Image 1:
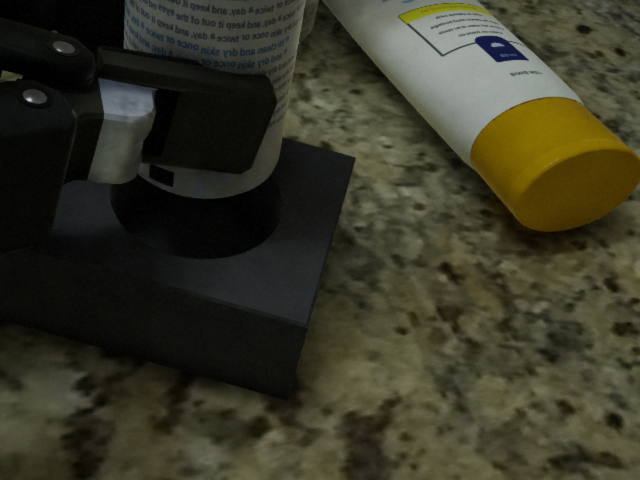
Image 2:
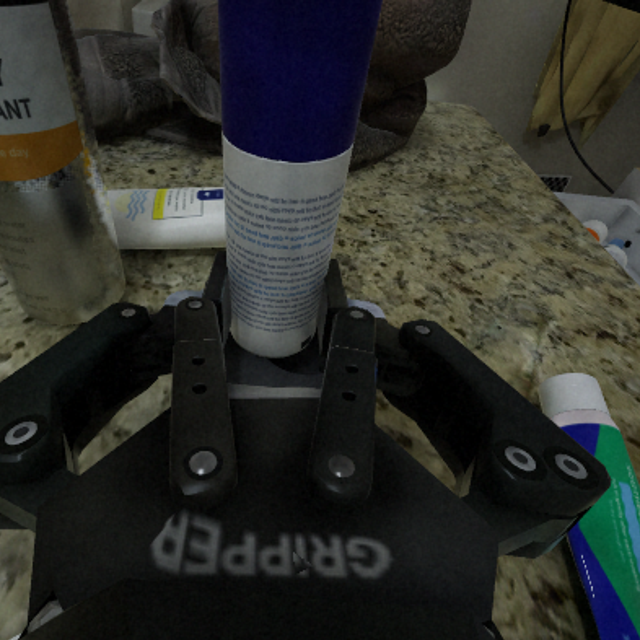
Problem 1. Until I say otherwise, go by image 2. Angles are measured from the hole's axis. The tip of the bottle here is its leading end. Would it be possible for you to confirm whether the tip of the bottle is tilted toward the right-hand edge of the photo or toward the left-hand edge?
It is tilted toward the right-hand edge.

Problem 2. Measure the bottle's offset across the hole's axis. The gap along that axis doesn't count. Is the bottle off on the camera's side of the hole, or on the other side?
the other side

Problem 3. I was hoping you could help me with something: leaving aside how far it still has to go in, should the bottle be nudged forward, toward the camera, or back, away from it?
forward

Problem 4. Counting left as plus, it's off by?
13.5 mm

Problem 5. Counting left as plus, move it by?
-13.5 mm
